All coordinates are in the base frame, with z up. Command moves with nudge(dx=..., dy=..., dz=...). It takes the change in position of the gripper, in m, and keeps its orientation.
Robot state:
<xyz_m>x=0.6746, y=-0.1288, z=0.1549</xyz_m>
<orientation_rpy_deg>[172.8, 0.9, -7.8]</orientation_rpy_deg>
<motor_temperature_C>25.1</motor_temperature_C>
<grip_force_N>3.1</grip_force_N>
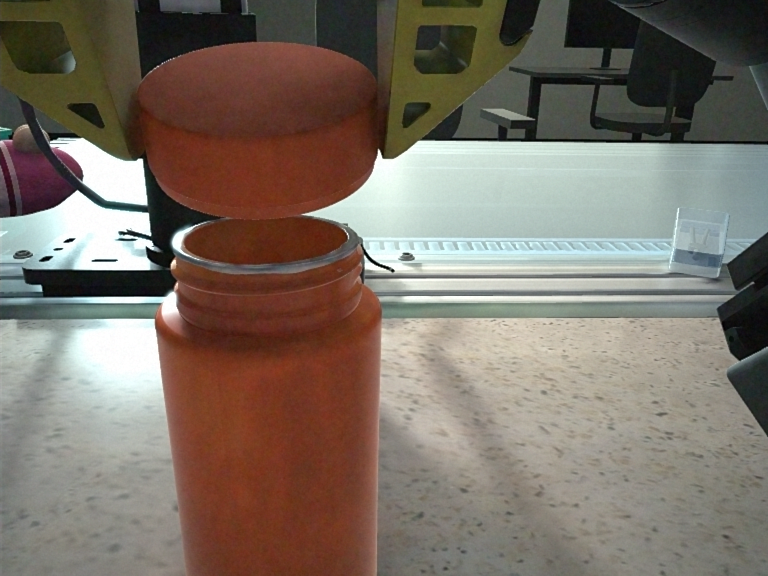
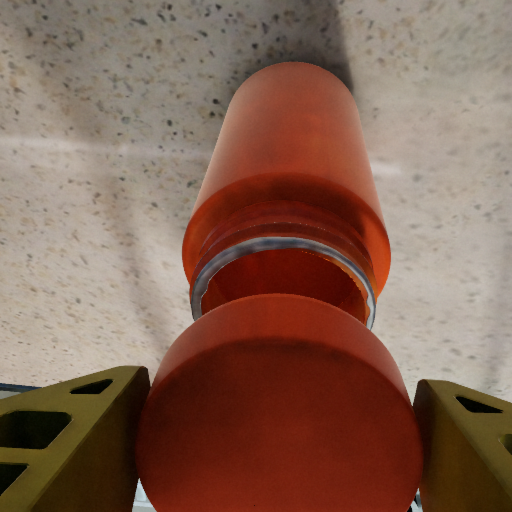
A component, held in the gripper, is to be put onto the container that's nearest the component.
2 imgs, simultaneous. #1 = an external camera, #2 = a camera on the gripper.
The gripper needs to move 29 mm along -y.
nudge(dx=0.0000, dy=-0.0290, dz=0.0000)
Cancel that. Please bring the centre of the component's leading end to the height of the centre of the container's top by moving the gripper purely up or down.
nudge(dx=0.0000, dy=0.0000, dz=-0.0156)
